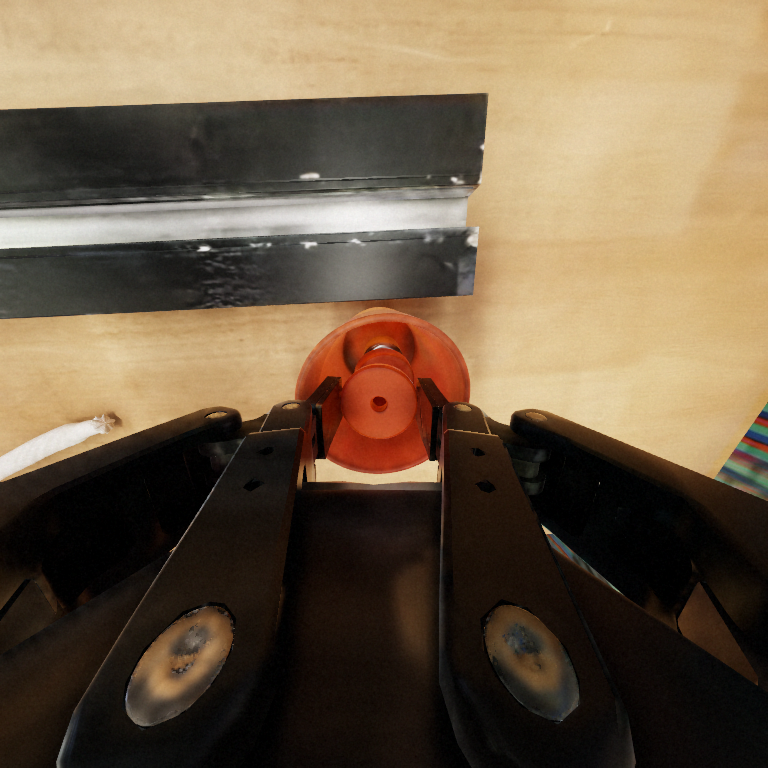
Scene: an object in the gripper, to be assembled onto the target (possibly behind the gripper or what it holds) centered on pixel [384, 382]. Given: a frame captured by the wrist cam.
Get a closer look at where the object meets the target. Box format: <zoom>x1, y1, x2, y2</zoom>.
<zoom>300, 310, 460, 470</zoom>
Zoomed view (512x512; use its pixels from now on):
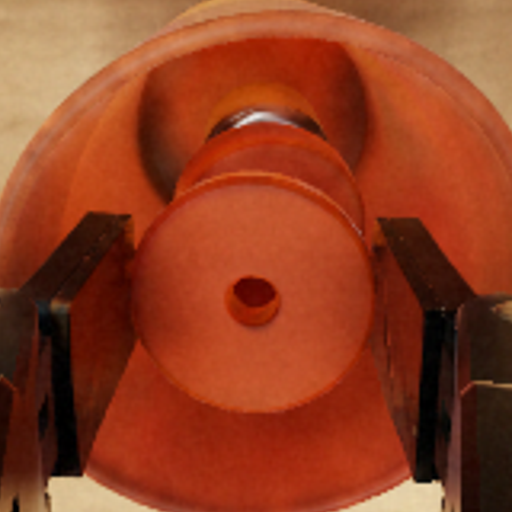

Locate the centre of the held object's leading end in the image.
[255, 284]

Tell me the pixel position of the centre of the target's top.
[271, 230]

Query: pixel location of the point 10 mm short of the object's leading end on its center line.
[254, 307]

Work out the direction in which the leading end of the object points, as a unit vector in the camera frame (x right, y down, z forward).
[0.00, -0.28, 0.96]

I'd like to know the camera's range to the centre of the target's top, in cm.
14.7 cm

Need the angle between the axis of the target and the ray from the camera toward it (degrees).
23°

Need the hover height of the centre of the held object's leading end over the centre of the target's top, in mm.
26.7 mm

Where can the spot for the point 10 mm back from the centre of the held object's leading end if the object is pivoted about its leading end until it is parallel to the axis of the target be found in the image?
[257, 314]

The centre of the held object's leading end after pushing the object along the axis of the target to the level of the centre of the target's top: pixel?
[251, 221]

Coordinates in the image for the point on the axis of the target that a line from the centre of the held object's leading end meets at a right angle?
[279, 295]
